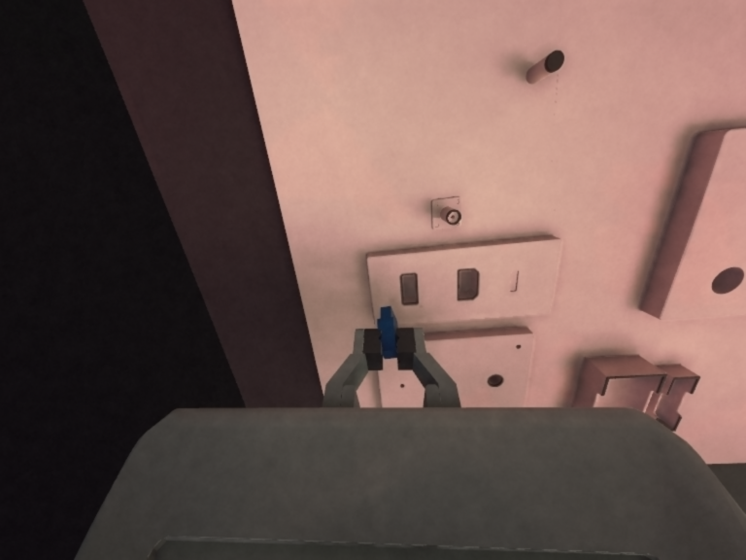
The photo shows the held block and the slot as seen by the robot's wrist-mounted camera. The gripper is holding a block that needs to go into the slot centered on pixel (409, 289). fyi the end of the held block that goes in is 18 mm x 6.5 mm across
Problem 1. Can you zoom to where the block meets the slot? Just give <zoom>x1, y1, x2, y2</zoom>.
<zoom>330, 250, 470, 390</zoom>
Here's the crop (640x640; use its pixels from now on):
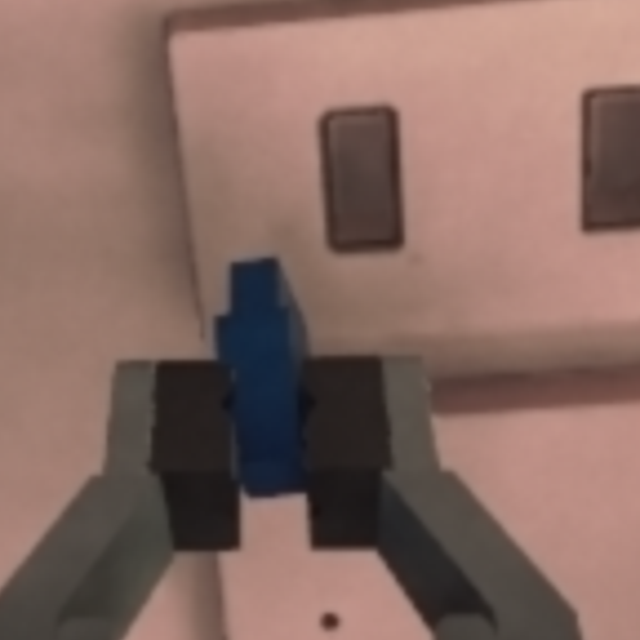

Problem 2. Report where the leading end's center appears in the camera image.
[270, 296]

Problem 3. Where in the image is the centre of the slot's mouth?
[363, 181]

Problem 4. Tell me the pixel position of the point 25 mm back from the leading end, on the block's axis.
[275, 473]

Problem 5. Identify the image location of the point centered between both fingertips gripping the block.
[269, 377]

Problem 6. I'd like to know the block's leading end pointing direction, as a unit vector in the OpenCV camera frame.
[0.02, -0.75, 0.66]

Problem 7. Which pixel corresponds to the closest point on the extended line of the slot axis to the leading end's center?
[374, 229]

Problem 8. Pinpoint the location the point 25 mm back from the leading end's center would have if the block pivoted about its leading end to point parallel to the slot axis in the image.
[275, 407]

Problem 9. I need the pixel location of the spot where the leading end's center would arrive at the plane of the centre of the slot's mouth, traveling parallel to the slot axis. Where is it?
[267, 245]

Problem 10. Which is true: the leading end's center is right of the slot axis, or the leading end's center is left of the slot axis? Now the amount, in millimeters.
left, 14.7 mm

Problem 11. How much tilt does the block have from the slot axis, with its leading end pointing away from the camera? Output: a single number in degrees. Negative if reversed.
-26

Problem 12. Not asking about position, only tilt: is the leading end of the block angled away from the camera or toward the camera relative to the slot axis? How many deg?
toward, 26°

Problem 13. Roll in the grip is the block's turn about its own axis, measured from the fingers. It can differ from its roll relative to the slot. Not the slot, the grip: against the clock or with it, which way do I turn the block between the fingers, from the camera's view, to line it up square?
with

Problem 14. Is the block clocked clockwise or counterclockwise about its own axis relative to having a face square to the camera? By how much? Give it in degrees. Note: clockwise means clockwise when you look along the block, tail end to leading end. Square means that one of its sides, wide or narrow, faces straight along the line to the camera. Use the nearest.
counterclockwise, 13°

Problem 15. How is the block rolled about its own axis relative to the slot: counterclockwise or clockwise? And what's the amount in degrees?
counterclockwise, 10°

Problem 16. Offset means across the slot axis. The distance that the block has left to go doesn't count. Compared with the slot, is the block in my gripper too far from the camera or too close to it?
It's too far from the camera.

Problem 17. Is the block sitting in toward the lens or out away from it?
out

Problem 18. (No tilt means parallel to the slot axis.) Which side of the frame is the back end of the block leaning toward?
Left

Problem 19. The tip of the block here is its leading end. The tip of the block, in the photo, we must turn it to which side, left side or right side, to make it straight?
left
